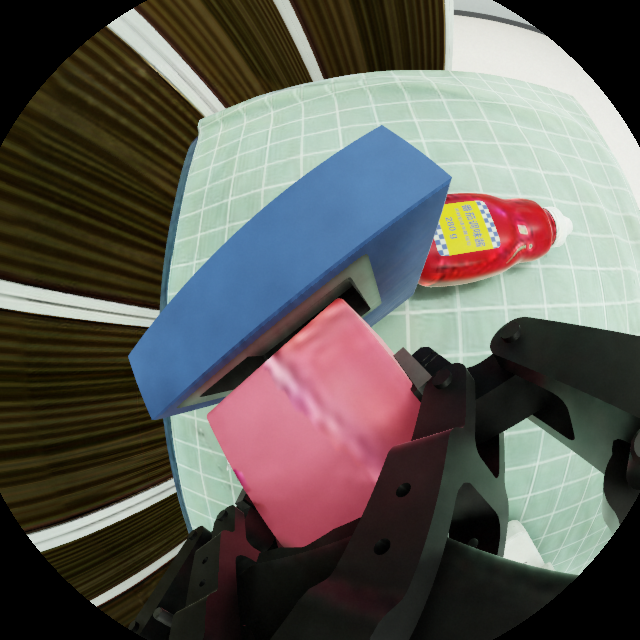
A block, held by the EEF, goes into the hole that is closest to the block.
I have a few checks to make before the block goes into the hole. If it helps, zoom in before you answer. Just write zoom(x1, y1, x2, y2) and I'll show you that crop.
zoom(140, 210, 440, 510)
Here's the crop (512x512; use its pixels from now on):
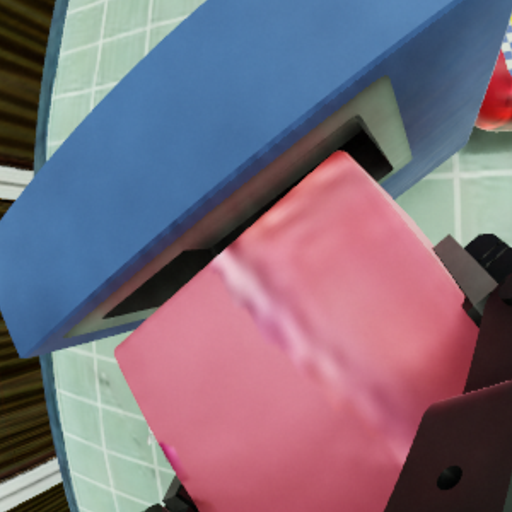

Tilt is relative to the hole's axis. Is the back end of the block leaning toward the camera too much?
Yes

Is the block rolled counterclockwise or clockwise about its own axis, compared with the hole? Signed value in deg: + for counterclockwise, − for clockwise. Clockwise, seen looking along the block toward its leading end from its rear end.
0

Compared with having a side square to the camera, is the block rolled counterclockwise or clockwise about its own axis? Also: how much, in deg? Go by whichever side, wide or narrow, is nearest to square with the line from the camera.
counterclockwise, 20°

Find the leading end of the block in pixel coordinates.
(281, 273)

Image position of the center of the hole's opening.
(273, 232)

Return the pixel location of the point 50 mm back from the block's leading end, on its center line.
(388, 426)

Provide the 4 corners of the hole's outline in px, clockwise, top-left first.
(98, 320), (358, 112), (394, 169), (233, 288)

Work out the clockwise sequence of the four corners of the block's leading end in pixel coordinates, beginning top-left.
(108, 349), (337, 143), (405, 211), (253, 334)

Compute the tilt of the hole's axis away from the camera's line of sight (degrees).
78°

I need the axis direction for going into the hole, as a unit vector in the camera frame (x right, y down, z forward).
[-0.56, -0.79, 0.25]

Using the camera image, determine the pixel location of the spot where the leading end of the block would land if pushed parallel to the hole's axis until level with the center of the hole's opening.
(261, 243)
